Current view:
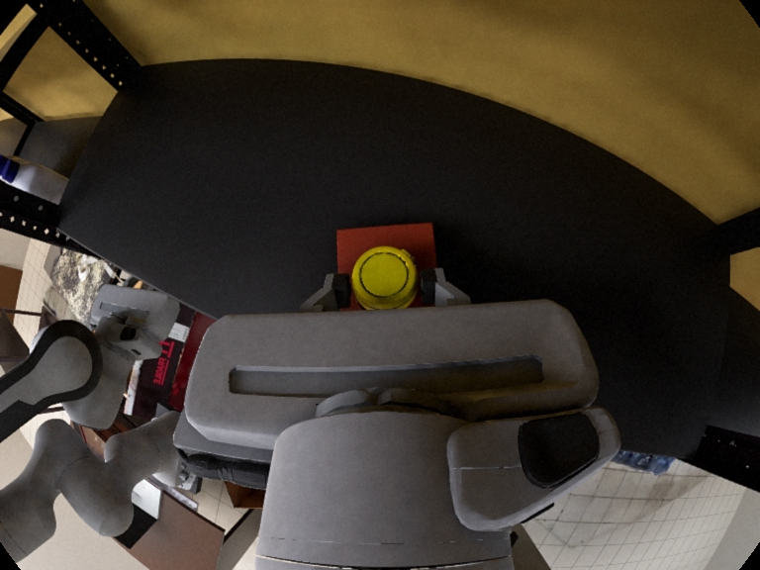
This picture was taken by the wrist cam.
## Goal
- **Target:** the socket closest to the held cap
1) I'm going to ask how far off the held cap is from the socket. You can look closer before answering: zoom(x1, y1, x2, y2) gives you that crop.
zoom(330, 210, 470, 350)
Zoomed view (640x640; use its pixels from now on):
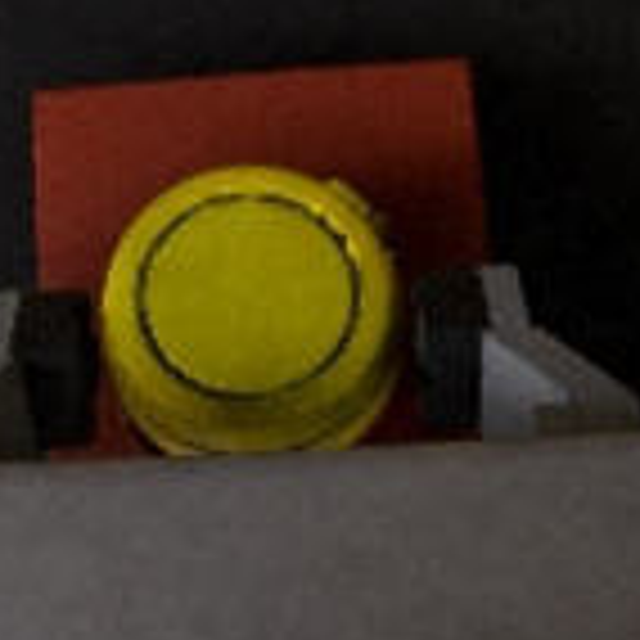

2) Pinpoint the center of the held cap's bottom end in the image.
[260, 331]

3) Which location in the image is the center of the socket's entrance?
[250, 343]

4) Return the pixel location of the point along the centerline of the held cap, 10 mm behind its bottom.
[257, 307]

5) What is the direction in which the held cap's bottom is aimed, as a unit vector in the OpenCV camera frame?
[0.07, 0.34, 0.94]

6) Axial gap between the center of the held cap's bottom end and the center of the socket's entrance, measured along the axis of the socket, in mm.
Unclear from nearly end-on: probably 0 to 20 mm. A look from the side would settle it.

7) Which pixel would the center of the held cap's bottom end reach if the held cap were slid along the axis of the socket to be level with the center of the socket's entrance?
[263, 343]

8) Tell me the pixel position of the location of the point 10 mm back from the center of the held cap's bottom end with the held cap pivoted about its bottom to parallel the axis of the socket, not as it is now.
[258, 321]

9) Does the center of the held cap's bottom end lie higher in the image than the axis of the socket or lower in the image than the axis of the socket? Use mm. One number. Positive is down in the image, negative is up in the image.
0

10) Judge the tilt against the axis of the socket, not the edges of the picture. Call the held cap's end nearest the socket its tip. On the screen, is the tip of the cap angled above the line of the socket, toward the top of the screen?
No

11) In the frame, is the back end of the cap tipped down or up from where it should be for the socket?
up
